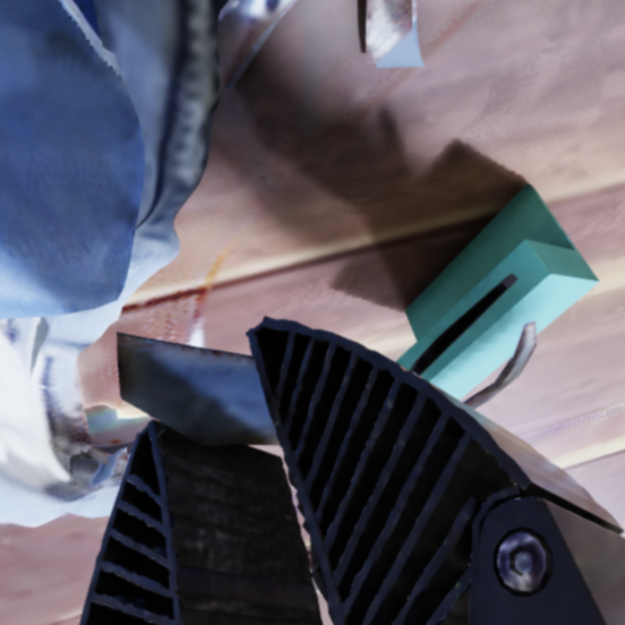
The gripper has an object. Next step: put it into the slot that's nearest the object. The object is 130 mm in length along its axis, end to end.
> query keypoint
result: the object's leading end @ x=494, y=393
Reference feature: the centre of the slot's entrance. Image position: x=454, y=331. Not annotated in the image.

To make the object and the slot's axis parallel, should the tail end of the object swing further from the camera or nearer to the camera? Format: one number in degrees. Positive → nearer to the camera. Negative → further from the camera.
-11.3

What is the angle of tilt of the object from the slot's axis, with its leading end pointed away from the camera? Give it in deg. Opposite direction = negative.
11.3

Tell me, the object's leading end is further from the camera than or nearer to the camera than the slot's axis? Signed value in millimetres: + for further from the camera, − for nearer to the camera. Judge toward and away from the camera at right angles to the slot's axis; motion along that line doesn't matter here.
-12.8

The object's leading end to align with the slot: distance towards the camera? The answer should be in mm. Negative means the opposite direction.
-12.8

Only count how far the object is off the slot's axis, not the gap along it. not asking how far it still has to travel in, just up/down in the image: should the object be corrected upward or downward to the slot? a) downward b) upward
b
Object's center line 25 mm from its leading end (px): x=459, y=391
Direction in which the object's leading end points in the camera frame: [0.49, 0.17, 0.86]
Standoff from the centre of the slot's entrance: 1.3 mm
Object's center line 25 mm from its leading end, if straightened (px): x=441, y=399
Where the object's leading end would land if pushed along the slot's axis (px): x=496, y=393
